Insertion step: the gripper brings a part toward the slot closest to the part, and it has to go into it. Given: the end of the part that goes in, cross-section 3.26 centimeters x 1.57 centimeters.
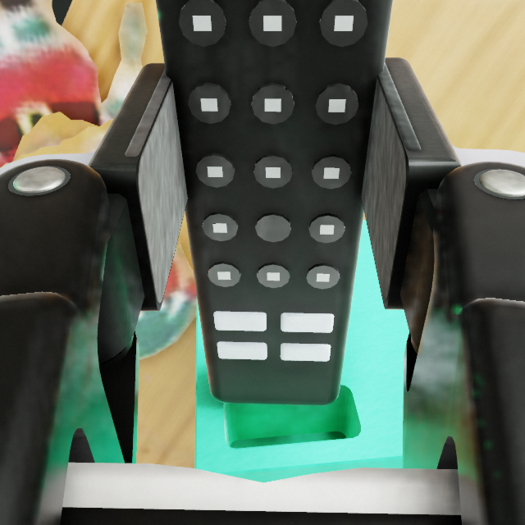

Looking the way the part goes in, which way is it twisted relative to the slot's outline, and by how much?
Clockwise, 7.4°
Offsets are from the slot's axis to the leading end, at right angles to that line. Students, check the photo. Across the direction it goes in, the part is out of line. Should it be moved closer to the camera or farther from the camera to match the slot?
Closer
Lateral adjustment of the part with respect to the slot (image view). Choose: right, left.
Right
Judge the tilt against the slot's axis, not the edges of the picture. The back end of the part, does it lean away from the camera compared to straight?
No
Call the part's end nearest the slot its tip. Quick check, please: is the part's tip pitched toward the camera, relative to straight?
No
